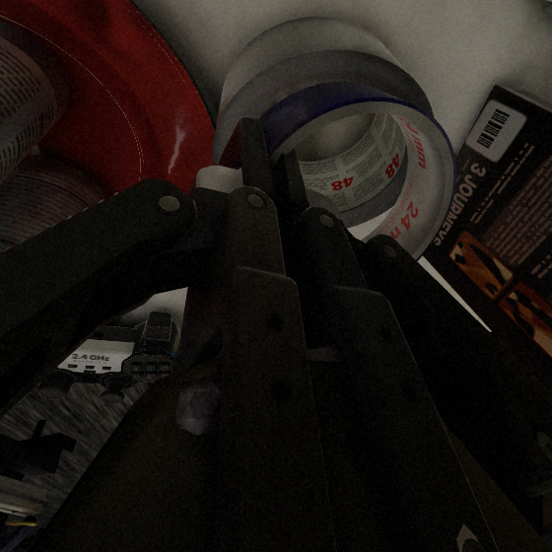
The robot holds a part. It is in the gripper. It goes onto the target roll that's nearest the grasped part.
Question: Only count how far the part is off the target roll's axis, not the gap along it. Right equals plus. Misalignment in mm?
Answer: -1.0 mm
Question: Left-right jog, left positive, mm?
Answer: -1.0 mm
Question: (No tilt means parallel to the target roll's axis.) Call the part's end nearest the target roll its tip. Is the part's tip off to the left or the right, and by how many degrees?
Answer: The left, 16°
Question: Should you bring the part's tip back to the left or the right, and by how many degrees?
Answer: The right, 16°
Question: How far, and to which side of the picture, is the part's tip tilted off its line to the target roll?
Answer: 16° to the left
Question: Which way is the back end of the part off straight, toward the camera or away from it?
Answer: Toward the camera, by 8°.
